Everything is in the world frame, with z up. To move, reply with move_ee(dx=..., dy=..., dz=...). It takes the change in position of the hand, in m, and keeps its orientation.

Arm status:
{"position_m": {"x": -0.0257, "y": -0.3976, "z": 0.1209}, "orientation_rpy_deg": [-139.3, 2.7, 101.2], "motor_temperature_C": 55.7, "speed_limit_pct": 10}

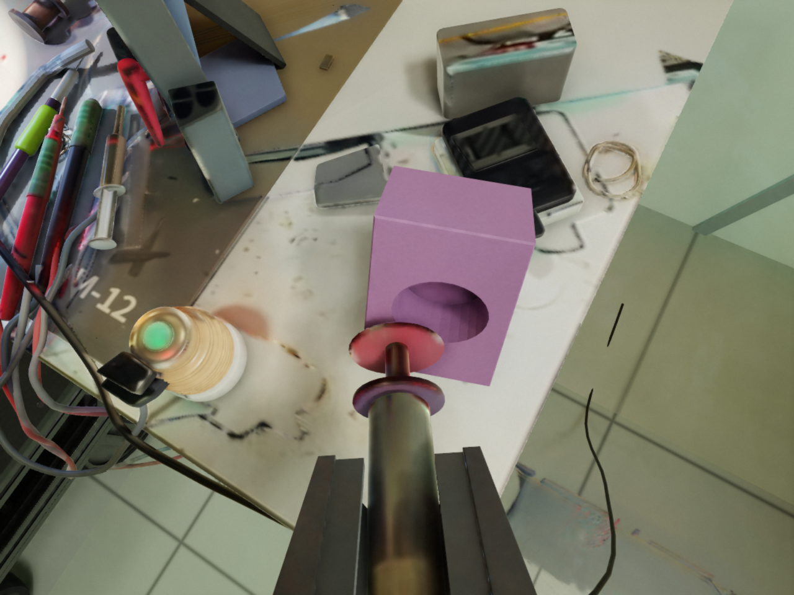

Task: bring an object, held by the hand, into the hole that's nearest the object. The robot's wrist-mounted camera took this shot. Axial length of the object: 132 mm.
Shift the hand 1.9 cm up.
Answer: move_ee(dx=0.0000, dy=0.0000, dz=0.0190)
